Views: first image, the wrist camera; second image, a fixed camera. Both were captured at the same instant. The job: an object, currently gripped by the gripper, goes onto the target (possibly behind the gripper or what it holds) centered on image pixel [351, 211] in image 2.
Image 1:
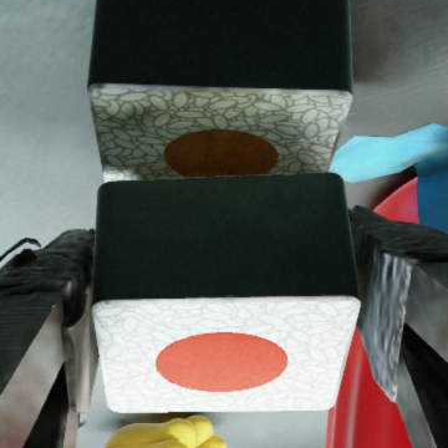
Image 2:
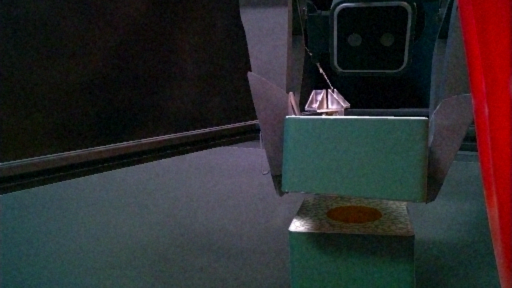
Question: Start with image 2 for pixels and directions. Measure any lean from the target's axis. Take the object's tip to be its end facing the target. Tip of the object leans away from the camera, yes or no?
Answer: No

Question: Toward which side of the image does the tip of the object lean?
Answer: Left

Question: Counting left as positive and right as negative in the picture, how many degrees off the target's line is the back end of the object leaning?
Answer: -5°

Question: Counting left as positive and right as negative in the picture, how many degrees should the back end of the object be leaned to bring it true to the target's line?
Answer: 5°

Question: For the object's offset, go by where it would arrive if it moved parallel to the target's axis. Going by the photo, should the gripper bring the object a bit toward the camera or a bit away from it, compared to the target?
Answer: A bit away from the camera, 12 mm.

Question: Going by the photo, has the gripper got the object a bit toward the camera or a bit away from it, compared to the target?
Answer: A bit toward the camera, 12 mm.

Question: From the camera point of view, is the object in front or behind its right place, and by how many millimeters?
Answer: In front, 12 mm
